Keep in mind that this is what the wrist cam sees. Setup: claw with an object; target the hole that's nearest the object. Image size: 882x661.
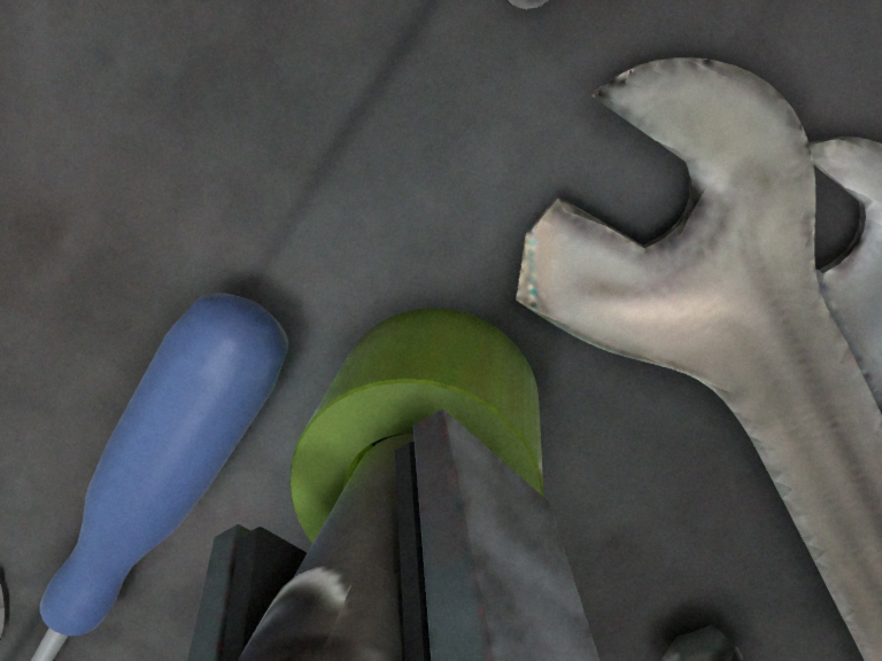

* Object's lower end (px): (421, 497)
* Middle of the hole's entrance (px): (413, 497)
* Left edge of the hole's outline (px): (343, 480)
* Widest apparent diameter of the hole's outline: 144 px
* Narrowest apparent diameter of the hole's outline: 122 px
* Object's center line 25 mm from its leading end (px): (374, 619)
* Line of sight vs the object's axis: 34 deg
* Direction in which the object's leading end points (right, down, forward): [0.18, -0.32, 0.93]
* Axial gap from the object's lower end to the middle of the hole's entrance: 0.0039 m
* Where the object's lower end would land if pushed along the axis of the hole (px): (424, 482)
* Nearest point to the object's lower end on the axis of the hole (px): (410, 512)
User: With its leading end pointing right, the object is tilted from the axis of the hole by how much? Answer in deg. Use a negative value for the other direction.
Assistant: 5
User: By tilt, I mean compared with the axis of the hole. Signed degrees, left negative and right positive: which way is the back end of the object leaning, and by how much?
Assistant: -5°
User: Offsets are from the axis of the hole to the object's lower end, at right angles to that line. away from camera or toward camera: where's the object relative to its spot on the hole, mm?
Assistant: toward camera, 3.0 mm
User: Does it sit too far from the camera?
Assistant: No.
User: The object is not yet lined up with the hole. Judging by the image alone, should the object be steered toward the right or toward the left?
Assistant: Toward the left
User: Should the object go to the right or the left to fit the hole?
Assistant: It should go to the left.
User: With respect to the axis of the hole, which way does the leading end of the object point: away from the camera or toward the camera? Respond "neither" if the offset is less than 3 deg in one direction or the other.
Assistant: neither
